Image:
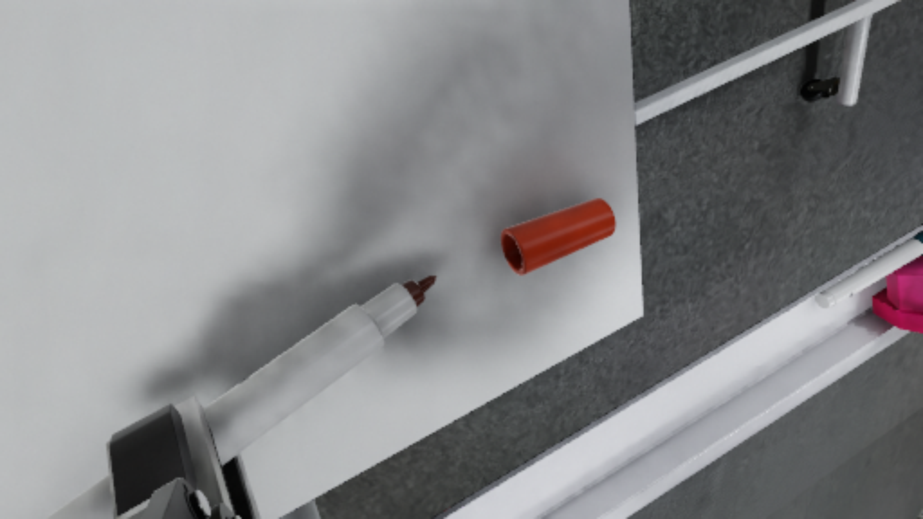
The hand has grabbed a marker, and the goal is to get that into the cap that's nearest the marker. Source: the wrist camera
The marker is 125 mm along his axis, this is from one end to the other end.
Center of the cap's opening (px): (512, 252)
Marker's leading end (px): (436, 276)
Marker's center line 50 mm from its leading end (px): (300, 374)
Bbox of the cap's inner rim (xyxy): [503, 235, 521, 269]
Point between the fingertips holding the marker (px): (182, 444)
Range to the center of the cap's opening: 19.8 cm
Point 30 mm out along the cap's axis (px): (428, 285)
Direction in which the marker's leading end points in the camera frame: [0.74, -0.54, 0.40]
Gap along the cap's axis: 27 mm
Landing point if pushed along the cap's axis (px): (510, 247)
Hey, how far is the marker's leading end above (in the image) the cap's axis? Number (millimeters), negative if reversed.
2
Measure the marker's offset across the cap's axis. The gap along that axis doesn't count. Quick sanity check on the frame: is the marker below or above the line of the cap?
Above
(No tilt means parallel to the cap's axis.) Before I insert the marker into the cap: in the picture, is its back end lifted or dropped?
Dropped
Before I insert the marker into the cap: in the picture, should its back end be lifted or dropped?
Lifted
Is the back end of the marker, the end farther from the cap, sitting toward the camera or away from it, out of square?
Toward the camera
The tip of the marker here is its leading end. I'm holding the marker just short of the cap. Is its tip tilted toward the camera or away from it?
Away from the camera.
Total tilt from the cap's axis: 15.3°
